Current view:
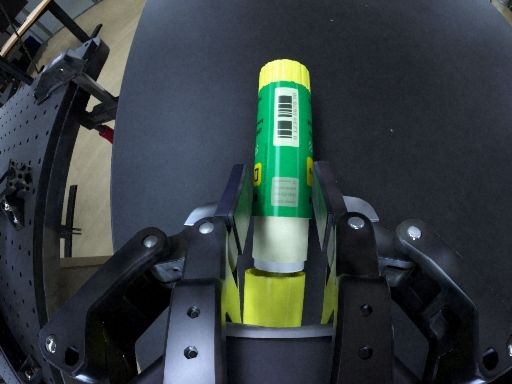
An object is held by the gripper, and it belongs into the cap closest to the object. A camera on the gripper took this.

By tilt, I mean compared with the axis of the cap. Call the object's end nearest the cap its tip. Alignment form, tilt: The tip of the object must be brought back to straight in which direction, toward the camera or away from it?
The tip must be brought back 2.6° toward the camera.
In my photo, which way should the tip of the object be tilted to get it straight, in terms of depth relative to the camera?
Toward the camera
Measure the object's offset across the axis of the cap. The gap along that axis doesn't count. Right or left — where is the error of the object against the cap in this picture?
Right
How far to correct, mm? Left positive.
1.7 mm
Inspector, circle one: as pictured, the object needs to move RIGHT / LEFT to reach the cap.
Left
